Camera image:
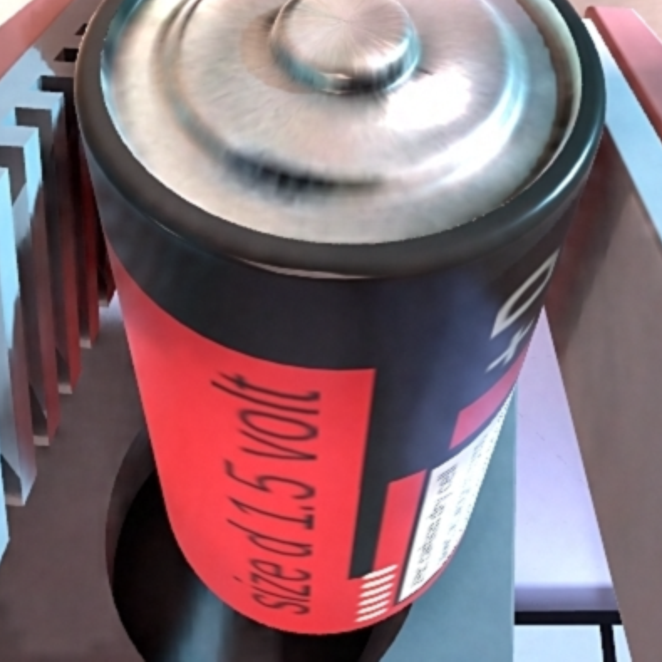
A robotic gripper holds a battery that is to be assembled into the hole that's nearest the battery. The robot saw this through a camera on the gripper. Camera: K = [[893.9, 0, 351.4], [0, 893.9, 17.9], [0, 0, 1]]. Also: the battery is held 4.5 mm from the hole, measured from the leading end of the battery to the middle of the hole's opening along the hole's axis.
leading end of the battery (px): [320, 455]
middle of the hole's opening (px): [269, 517]
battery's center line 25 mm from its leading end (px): [327, 327]
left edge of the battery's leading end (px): [164, 455]
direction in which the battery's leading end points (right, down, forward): [-0.05, 0.75, 0.66]
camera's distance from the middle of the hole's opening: 10.5 cm
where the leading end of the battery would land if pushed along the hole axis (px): [314, 467]
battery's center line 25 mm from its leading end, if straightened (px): [363, 368]
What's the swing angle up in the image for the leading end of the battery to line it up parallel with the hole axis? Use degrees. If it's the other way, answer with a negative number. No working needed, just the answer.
8
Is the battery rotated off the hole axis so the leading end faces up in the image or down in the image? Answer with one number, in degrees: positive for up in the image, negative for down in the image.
-8
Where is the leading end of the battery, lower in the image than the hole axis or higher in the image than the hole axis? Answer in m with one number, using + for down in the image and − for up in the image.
-0.0049
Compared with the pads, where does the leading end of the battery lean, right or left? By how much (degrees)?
0°
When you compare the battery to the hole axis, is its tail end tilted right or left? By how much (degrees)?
7° left
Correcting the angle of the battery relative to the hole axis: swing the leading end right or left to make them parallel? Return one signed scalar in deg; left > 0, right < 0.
7
